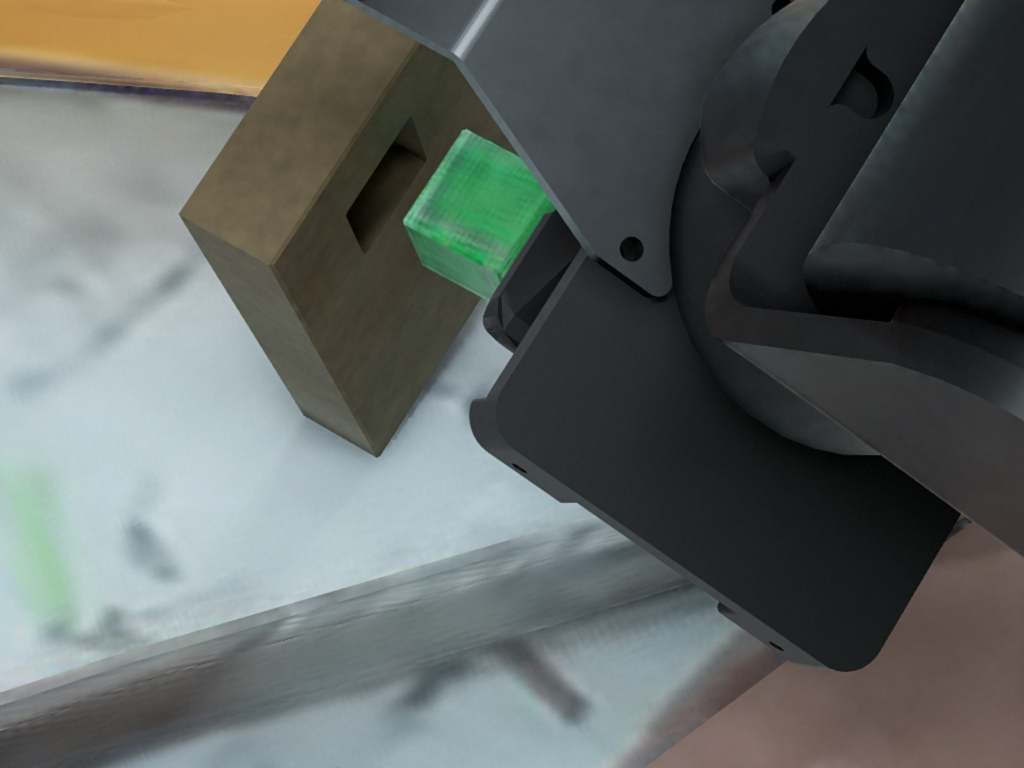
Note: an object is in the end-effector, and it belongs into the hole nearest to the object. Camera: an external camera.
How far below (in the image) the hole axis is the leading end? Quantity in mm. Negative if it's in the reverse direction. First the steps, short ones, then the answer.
Leading end at (441, 197), hole at (387, 186)
Gap along the axis ≈ 9.4 mm
Pushed straight in, it lands at (396, 172)
Its miss has a component of 17.2 px toward the top of the picture
Scale that way ≈ 5.69 px/mm
Offset = 17.2 / 5.69 = 3.0 mm
Final answer: -3.0
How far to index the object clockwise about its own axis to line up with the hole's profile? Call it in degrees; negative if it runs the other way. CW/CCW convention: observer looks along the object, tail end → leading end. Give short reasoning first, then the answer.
Across its leading end, its midline runs from (411, 243) to (472, 150)
Matched to the hole, that would run from (411, 244) to (472, 150)
So it's rolled about 1° clockwise
Final answer: -1
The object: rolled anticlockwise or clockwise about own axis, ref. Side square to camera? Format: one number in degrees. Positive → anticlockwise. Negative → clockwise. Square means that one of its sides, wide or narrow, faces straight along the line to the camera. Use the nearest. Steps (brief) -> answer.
Across its leading end, its midline runs from (411, 243) to (472, 150)
Square to the camera, that would run from (414, 248) to (468, 145)
So it's rolled about 16° clockwise
Final answer: -16
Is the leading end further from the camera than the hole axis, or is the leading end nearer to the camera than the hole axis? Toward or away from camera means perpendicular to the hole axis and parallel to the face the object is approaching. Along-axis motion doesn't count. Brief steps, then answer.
Leading end at (441, 197), hole at (387, 186)
Gap along the axis ≈ 9.4 mm
Pushed straight in, it lands at (396, 172)
Its miss has a component of 1.6 px further from the camera
Scale that way ≈ 1.78 px/mm
Offset = 1.6 / 1.78 = 0.9 mm
Final answer: further
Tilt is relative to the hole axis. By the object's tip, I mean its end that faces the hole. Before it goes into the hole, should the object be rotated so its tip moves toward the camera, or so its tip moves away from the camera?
It should be rotated so its tip moves toward the camera.
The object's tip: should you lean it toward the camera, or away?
toward
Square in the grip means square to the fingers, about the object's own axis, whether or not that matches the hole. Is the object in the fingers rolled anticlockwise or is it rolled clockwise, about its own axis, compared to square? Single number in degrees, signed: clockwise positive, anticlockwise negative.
1
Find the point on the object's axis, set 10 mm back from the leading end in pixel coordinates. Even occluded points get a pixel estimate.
(489, 222)
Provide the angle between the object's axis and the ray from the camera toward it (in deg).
70
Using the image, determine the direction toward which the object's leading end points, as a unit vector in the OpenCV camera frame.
[-0.84, -0.46, 0.29]
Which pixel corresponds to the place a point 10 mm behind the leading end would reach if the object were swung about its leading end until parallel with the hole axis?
(490, 223)
